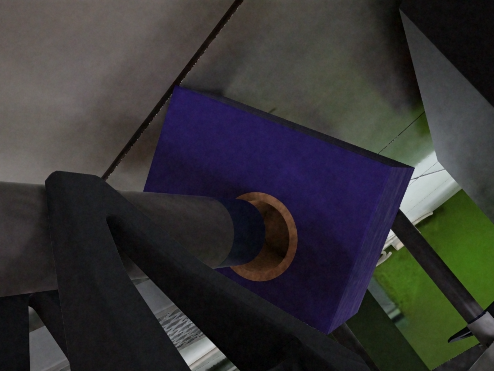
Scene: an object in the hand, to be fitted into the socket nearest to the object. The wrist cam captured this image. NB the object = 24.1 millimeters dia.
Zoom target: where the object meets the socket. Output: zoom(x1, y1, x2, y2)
zoom(140, 110, 340, 310)
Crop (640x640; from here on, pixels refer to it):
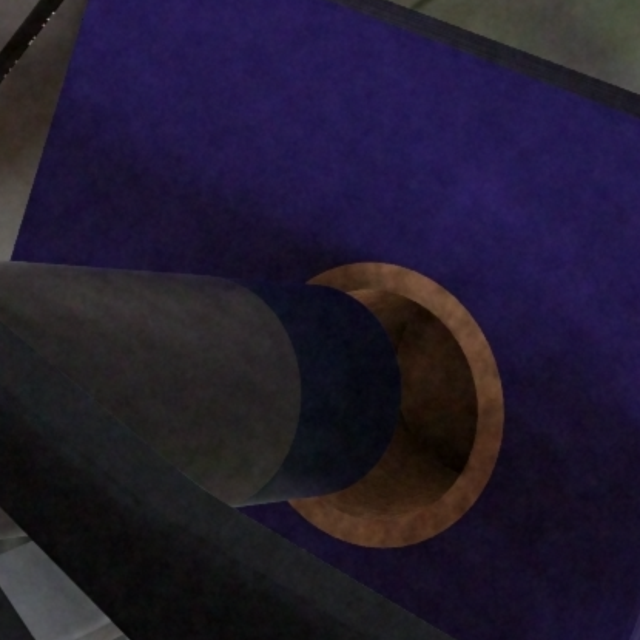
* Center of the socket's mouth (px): (372, 405)
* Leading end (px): (309, 389)
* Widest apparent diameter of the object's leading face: 212 px
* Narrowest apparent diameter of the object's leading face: 180 px
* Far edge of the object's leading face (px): (223, 408)
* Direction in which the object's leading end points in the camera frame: [0.49, 0.06, 0.87]
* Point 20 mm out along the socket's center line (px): (292, 423)
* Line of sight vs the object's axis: 31°
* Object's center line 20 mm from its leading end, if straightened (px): (216, 408)
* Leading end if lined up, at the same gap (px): (292, 423)
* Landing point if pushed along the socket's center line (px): (388, 374)

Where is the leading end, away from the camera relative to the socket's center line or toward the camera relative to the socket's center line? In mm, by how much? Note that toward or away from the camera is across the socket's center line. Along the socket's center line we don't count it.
Toward, 3 mm

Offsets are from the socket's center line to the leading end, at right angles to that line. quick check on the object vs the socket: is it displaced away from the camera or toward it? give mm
toward the camera, 3 mm

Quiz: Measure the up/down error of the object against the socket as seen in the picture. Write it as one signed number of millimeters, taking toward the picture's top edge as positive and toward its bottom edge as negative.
+3 mm

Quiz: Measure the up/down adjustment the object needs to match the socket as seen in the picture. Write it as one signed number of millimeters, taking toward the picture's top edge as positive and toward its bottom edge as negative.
-3 mm

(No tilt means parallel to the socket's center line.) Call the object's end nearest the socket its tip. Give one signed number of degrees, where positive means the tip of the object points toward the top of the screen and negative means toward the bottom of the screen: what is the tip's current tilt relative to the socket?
-5

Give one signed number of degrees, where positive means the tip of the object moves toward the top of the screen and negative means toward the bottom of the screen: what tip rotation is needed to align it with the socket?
5
